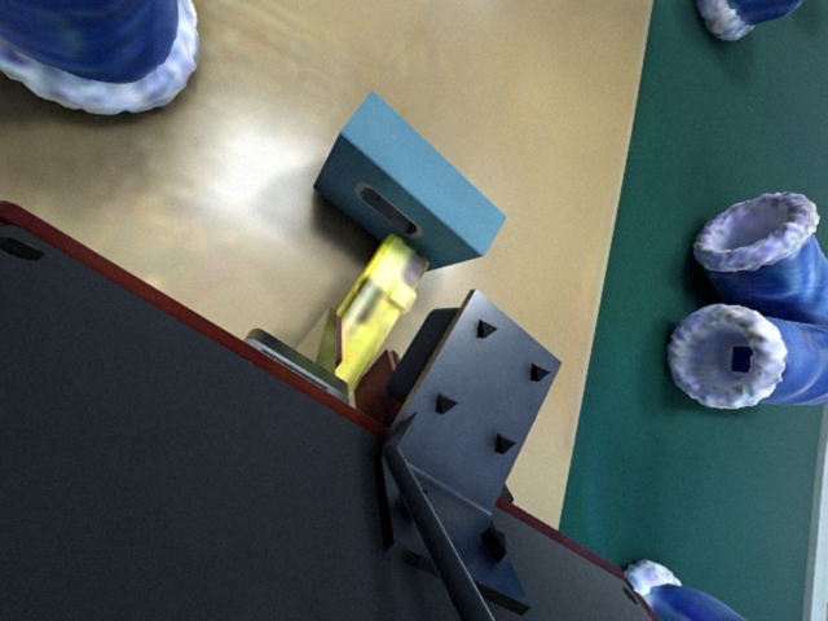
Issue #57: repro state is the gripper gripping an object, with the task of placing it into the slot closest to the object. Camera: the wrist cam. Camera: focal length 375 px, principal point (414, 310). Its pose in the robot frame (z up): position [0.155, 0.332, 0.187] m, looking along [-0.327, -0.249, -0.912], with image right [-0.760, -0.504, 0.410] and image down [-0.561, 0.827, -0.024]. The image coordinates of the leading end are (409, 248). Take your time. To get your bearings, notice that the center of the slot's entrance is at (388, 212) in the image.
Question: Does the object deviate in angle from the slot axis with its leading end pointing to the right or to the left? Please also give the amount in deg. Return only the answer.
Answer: left, 1°
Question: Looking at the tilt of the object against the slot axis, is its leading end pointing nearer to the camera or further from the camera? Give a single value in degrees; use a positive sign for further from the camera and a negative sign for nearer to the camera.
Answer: 0
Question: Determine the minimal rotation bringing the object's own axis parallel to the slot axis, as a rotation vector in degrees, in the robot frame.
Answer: [0, 0, -1]
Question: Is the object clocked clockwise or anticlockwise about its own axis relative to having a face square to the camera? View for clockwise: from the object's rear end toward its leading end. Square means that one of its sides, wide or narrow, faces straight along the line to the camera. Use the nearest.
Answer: clockwise
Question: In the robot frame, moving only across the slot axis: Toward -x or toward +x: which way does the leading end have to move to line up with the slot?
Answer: +x
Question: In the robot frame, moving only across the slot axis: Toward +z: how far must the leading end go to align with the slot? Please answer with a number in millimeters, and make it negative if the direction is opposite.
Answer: 11.4
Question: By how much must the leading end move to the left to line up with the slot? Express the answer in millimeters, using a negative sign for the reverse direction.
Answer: 16.8
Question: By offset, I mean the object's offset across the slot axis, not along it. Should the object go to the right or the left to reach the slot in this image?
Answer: The left
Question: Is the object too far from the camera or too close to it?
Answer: Too far from the camera, by 14.9 mm.
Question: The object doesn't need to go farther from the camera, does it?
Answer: No, it doesn't.
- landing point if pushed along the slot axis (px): (412, 244)
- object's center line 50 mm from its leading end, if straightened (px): (352, 336)
